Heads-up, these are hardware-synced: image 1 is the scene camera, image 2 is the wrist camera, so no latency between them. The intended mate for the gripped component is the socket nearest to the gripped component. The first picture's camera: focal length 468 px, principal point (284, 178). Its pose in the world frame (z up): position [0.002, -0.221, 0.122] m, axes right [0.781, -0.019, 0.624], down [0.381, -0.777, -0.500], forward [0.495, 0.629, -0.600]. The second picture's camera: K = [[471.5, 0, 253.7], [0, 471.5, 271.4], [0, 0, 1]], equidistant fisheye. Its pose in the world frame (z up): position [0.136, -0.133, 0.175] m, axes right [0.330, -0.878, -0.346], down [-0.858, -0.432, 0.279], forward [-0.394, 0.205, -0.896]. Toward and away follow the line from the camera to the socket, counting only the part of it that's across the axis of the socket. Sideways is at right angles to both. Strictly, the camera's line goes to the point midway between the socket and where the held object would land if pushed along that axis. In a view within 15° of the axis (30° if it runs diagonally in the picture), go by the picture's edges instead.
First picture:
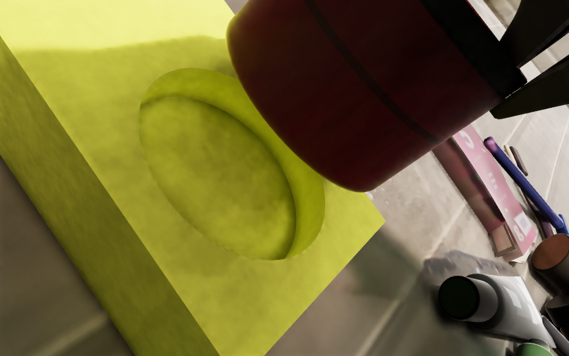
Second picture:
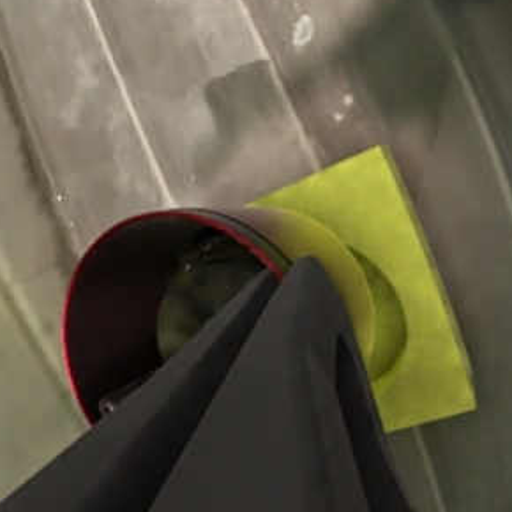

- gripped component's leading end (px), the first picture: (306, 103)
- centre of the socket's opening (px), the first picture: (243, 156)
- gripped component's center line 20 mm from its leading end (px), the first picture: (357, 60)
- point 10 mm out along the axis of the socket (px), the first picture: (262, 138)
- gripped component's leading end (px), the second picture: (265, 318)
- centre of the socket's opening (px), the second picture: (307, 332)
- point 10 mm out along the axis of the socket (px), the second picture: (299, 344)
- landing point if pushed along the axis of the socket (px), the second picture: (285, 295)
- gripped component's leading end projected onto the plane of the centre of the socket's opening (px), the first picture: (266, 140)
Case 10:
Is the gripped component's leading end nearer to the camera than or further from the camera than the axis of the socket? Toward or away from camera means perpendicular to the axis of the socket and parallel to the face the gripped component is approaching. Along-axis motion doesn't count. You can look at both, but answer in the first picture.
further
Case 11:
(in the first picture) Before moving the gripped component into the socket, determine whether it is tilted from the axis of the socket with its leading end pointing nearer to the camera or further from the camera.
nearer
